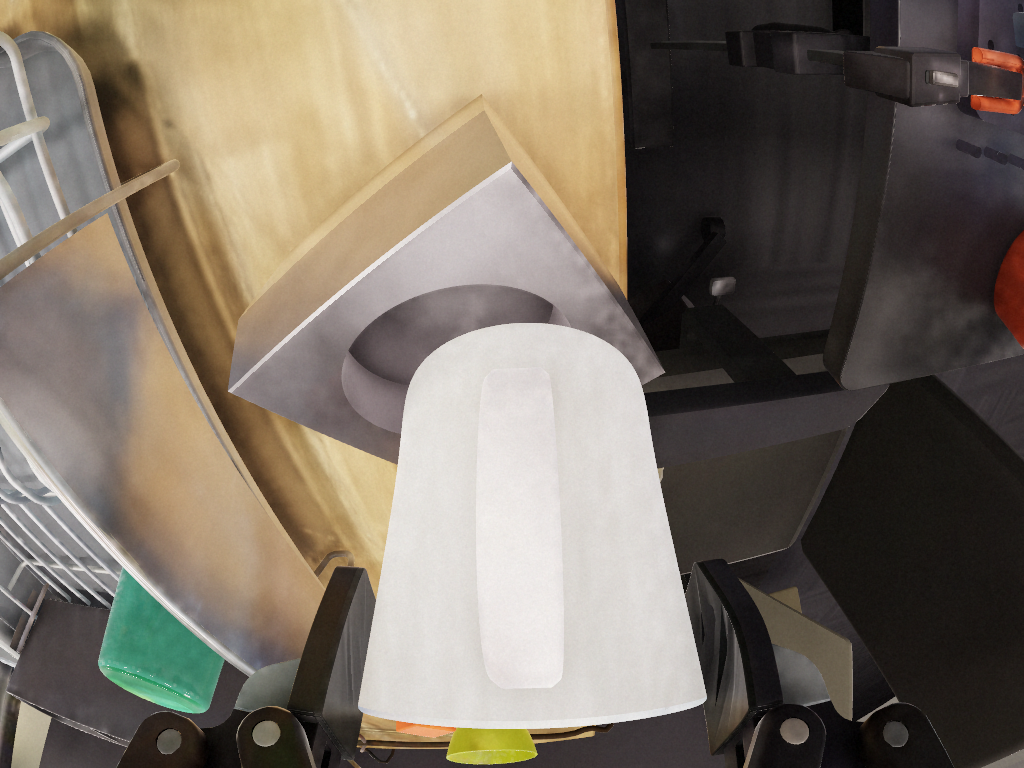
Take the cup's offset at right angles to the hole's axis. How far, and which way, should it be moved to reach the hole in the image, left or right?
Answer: 15.6 mm left
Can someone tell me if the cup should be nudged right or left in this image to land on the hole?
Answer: It should be nudged left.
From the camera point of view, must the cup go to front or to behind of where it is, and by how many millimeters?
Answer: To front, 4.3 mm
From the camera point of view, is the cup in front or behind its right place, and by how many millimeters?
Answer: Behind, 4.3 mm
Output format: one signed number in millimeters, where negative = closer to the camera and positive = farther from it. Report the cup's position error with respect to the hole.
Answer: 4.3
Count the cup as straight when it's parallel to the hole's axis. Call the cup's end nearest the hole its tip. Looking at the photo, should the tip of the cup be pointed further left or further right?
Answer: It should be pointed further left.
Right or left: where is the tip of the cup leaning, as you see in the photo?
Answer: right
